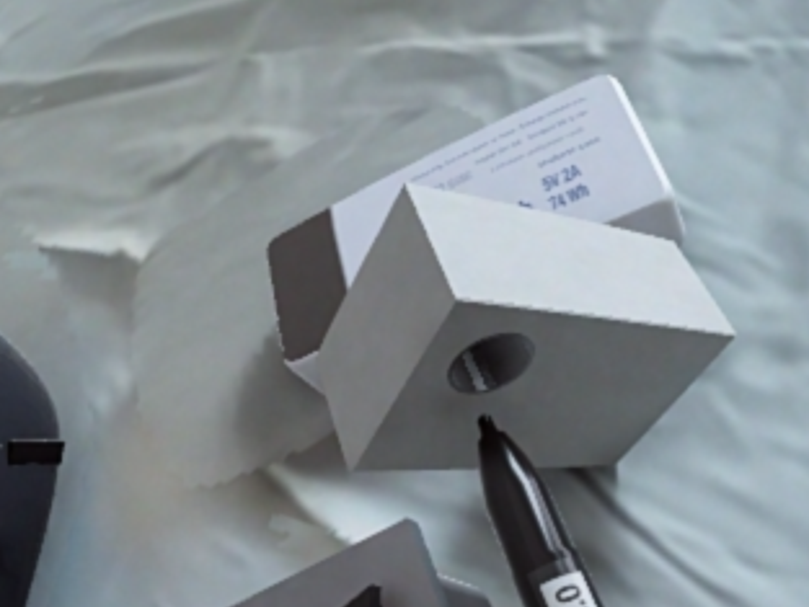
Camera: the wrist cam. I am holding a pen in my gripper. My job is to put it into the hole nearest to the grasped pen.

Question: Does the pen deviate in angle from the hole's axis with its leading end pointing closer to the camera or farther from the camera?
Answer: Closer
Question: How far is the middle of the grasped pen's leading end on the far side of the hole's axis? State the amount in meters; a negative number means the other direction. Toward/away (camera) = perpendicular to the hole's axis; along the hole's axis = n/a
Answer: 0.0117
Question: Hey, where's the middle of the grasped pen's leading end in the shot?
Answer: (481,413)
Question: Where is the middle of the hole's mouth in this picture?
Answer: (491,364)
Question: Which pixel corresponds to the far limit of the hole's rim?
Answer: (500,385)
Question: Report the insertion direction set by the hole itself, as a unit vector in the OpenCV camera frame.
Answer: [-0.38, -0.78, 0.50]
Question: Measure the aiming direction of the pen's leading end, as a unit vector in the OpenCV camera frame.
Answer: [-0.38, -0.81, 0.45]
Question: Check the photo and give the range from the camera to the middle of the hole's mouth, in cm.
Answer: 17.2 cm
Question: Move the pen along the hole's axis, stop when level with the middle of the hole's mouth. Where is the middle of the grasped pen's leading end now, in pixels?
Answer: (477,403)
